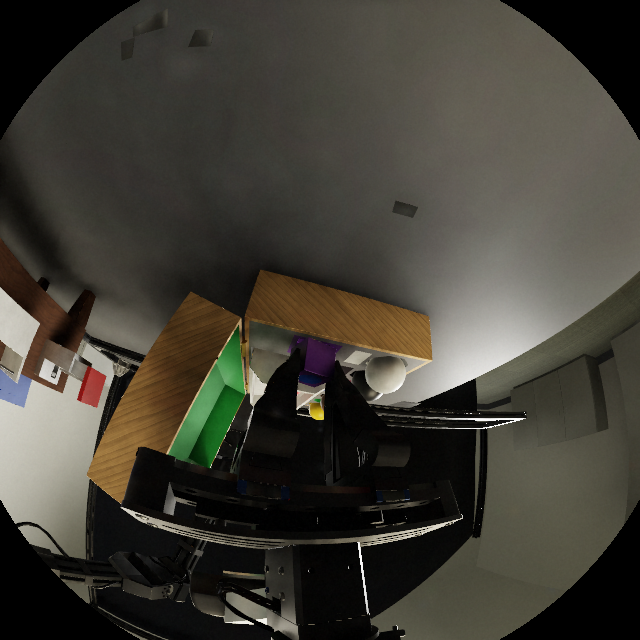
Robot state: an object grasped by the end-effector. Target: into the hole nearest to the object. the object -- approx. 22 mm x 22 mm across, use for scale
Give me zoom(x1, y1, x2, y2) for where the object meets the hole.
zoom(280, 300, 380, 400)
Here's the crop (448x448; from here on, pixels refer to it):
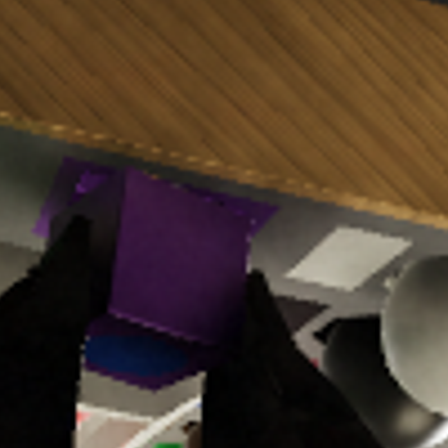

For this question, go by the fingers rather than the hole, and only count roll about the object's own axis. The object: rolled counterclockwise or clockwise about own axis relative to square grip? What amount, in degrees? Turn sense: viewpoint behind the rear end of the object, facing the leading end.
11 deg clockwise

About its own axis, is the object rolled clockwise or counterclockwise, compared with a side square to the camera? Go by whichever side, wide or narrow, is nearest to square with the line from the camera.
clockwise

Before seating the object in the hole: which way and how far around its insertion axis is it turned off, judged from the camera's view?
clockwise 18°

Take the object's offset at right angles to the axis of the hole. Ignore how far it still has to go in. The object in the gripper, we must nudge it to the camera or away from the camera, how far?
Away from the camera, 6.6 mm.

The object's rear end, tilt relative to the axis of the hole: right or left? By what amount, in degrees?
2 deg right
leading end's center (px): [149, 216]
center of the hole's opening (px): [148, 221]
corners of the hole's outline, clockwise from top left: [84, 170], [253, 211], [203, 264], [54, 230]
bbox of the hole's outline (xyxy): [54, 170, 253, 264]
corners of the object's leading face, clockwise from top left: [49, 217], [126, 161], [254, 215], [169, 264]
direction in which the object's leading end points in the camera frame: [0.09, -0.82, 0.57]
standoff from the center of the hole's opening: 2.0 mm
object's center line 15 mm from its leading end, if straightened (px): [134, 312]
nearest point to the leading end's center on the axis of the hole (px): [146, 233]
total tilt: 5 deg
